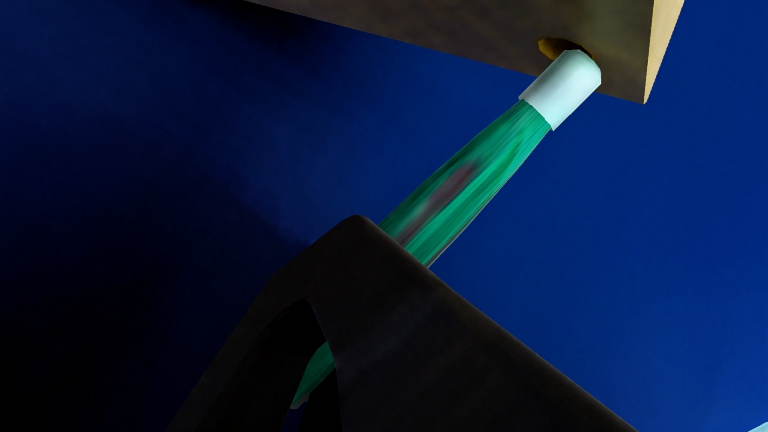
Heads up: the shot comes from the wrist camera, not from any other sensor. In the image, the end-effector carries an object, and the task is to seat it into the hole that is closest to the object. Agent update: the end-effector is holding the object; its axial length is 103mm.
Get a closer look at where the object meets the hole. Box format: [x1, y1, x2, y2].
[390, 0, 730, 340]
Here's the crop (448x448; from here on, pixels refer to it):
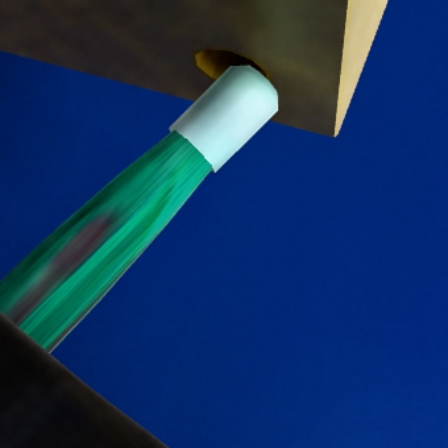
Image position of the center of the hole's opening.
(230, 68)
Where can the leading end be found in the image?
(262, 79)
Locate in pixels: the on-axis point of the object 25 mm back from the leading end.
(52, 288)
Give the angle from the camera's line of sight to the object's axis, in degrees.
77°
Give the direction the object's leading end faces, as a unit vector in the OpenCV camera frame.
[0.70, -0.70, -0.10]
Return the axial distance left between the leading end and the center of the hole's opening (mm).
1.9 mm
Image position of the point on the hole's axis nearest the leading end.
(223, 88)
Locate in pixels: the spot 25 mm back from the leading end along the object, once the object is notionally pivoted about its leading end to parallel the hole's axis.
(156, 353)
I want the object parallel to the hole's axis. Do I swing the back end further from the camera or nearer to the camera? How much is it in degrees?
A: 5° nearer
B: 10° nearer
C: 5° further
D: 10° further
B
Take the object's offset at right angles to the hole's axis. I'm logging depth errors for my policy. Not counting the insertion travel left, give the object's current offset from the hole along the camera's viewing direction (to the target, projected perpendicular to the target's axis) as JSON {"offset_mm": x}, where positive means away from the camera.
{"offset_mm": -4.4}
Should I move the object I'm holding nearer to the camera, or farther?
I should move it farther.
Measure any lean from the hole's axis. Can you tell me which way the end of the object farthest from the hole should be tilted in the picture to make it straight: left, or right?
Right
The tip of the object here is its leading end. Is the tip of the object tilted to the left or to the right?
The tip is tilted to the right.
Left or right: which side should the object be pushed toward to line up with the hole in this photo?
left
